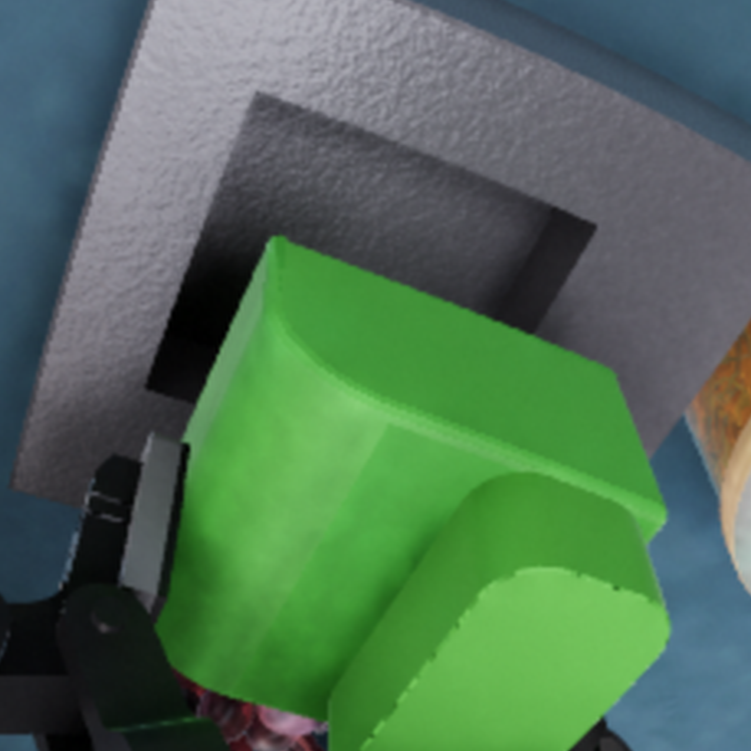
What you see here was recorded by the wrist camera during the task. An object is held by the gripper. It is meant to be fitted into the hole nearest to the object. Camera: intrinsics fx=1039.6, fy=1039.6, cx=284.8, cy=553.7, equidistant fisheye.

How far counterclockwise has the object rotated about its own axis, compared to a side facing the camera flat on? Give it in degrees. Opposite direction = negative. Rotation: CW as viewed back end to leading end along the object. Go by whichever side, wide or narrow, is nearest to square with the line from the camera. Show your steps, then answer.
Across its leading end, its midline runs from x=204, y=387 to x=527, y=501
Square to the camera, that would run from x=196, y=458 to x=551, y=435
So it's rolled about 28° clockwise
=> -28
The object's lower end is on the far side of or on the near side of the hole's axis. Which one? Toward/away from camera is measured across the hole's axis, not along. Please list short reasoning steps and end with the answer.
Leading end at x=373, y=446, hole at x=361, y=306
Gap along the axis ≈ 22.1 mm
Pushed straight in, it lands at x=368, y=374
Its miss has a component of 68.1 px to the far side
Scale that way ≈ 4.48 px/mm
Offset = 68.1 / 4.48 = 15.2 mm
=> far side
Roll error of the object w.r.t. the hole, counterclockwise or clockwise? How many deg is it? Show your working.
Across its leading end, its midline runs from x=204, y=387 to x=527, y=501
Matched to the hole, that would run from x=202, y=390 to x=529, y=498
So it's rolled about 1° clockwise
=> clockwise, 1 degree
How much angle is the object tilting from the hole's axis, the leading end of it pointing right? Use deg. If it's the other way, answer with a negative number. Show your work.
Leading end at x=373, y=446
50 mm back along its center line: x=386, y=662
If it were straight, that would be at x=388, y=667
The difference has a component of 1.9 px left
At about 7.15 px/mm, that's 1.9 / 7.15 = 0.3 mm
Its back end leans asin(0.3 / 50) = 0° that way
=> 0
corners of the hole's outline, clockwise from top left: x=255, y=90, x=599, y=225, x=442, y=481, x=143, y=389
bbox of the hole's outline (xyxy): [143, 90, 599, 481]
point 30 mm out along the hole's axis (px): x=369, y=402
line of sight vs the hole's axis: 31 degrees
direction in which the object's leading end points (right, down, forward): [0.03, -0.68, 0.73]
